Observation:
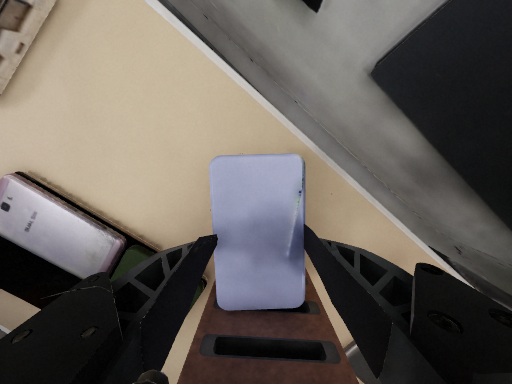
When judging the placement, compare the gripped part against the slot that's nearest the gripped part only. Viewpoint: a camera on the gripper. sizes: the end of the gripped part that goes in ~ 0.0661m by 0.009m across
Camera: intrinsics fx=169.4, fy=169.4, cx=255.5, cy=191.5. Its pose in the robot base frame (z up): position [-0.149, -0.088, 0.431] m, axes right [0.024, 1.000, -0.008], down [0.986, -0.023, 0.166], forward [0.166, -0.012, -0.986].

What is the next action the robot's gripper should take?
Tilt the gripped part's tail end 5 deg to the right and 2 deg nearer to the camera, pivoting on its leading end. Shift the gripped part 4.3 mm to the right and 4.5 mm further from the camera. Then push it straight in.
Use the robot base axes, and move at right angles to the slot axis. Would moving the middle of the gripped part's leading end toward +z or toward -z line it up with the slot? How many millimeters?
-z, 4.1 mm
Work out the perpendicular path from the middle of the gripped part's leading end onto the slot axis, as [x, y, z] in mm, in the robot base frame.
[0.4, 4.7, -4.1]
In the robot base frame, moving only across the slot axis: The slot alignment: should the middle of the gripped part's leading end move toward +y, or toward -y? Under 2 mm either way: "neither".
+y
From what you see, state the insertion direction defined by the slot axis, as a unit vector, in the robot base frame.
[1.00, -0.08, 0.00]
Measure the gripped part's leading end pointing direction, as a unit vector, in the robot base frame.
[1.00, 0.00, 0.05]
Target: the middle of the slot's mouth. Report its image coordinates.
(266, 305)
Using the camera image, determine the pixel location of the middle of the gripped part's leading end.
(261, 306)
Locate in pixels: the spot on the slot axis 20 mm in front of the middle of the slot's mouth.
(268, 282)
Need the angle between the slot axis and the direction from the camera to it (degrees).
47 deg
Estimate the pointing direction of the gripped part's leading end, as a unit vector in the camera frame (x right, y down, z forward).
[0.03, 0.99, 0.11]
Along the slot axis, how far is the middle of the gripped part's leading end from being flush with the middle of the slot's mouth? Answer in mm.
2.3 mm
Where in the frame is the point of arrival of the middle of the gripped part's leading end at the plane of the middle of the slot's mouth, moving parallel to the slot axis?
(260, 309)
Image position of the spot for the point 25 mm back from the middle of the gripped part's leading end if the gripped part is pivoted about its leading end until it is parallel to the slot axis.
(263, 277)
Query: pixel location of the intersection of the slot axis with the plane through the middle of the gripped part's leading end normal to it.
(266, 302)
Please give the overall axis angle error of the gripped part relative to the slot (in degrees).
6 deg
